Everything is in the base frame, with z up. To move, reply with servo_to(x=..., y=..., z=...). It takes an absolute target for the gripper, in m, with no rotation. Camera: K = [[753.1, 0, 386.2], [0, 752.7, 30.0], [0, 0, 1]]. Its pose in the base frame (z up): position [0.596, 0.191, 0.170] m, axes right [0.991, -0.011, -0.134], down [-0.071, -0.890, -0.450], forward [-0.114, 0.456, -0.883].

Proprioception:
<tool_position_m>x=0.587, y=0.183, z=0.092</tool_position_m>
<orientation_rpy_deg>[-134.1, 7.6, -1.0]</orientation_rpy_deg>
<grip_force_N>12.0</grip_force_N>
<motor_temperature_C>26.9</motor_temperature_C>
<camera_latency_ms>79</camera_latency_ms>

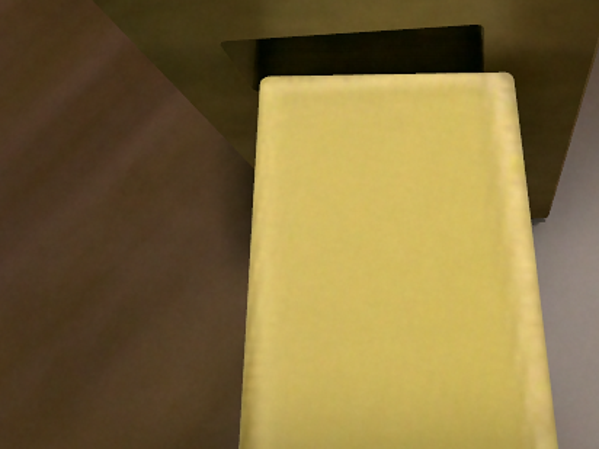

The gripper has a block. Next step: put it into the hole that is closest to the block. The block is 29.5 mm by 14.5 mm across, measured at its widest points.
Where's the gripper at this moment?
x=0.587, y=0.183, z=0.092
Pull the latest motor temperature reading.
26.9 C
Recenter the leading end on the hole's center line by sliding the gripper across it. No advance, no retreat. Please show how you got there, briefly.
Now at x=0.587, y=0.183, z=0.092
Move by x=-0.003, y=0.000, z=0.004
x: 0.587 - 0.003 = 0.584
y: 0.183 + 0.000 = 0.183
z: 0.092 + 0.004 = 0.096
=> servo_to(x=0.584, y=0.183, z=0.096)
